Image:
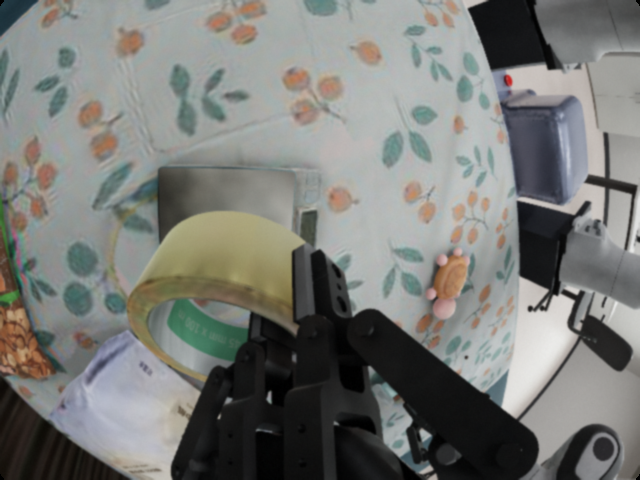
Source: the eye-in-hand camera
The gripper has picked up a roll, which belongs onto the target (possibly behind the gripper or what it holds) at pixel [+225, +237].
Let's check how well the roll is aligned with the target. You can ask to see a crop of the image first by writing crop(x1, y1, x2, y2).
crop(90, 100, 390, 400)
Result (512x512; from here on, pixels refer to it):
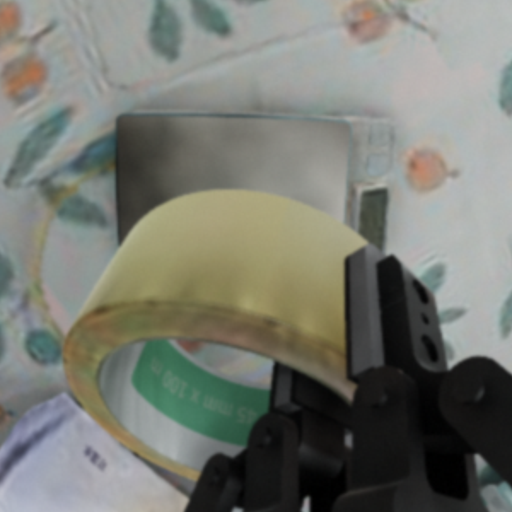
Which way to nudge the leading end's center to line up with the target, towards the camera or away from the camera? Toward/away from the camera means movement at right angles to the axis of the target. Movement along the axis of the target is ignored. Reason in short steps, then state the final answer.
Leading end at (256, 318), target at (231, 233)
Gap along the axis ≈ 46.7 mm
Pushed straight on, it lands at (248, 270)
Its miss has a component of 38.6 px away from the camera
Scale that way ≈ 2.28 px/mm
Offset = 38.6 / 2.28 = 16.9 mm
=> Towards
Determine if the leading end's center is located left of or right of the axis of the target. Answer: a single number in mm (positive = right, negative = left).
5.1
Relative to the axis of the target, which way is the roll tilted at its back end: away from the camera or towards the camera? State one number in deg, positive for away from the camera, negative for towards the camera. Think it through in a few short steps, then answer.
Leading end at (256, 318)
30 mm back along its center line: (237, 392)
If it were straight, that would be at (265, 365)
The difference has a component of 30.0 px away from the camera
At about 2.94 px/mm, that's 30.0 / 2.94 = 10.2 mm
Its back end leans asin(10.2 / 30) = 20° that way, so its leading end points towards the camera
=> 20
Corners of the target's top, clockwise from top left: (114, 112), (354, 119), (340, 334), (128, 341)
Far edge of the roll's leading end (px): (283, 401)
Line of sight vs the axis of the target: 15 deg
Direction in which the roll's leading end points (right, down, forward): [-0.01, -0.60, 0.80]
